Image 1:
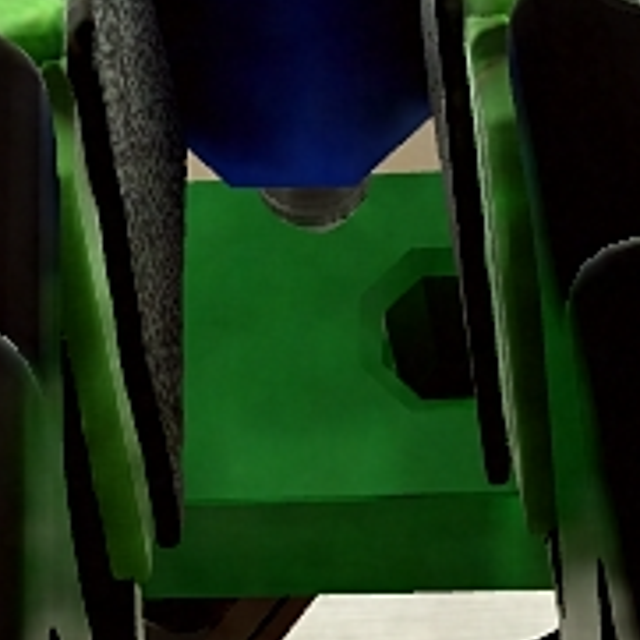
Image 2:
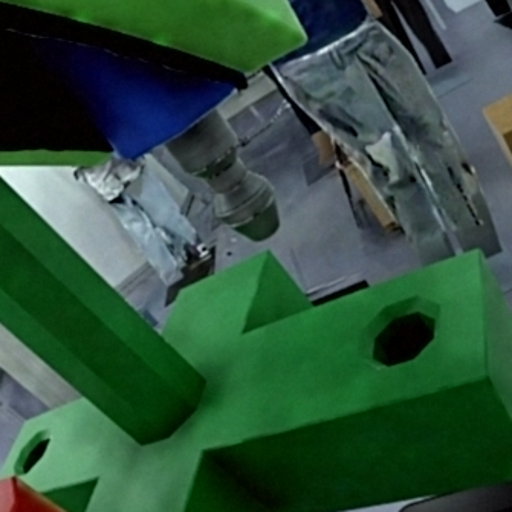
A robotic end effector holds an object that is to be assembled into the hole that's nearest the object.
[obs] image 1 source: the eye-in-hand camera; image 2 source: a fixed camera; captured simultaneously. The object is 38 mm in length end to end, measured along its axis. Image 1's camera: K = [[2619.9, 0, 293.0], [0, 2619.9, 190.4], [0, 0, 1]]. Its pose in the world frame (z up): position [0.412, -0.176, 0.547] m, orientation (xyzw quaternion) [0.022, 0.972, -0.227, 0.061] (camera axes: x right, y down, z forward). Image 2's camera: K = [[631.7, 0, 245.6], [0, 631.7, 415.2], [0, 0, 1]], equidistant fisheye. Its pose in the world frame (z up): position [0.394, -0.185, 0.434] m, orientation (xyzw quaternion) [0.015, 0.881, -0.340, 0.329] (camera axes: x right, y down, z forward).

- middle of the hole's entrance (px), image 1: (447, 327)
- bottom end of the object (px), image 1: (318, 206)
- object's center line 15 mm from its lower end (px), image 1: (299, 81)
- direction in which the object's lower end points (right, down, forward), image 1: [0.08, 0.47, 0.88]
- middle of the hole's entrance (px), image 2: (398, 331)
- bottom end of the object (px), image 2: (267, 233)
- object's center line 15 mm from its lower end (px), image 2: (193, 131)
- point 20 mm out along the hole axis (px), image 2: (316, 214)
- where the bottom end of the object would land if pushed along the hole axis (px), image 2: (356, 348)
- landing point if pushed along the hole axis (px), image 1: (355, 340)
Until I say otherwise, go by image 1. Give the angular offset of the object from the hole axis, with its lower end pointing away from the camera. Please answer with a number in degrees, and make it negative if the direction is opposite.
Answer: -1
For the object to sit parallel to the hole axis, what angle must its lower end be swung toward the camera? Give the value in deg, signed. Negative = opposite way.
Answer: -1
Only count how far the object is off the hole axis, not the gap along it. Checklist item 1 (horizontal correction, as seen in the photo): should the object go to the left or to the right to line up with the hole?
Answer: Right
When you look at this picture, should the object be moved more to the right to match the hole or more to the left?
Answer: right
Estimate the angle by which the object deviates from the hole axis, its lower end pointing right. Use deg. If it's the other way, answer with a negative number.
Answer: -3
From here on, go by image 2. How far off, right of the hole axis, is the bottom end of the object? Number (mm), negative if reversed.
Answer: -5.8
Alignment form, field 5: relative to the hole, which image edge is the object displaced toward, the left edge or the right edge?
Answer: Left edge
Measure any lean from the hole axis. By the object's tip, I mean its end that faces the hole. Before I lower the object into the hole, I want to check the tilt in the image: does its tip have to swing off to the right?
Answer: Yes
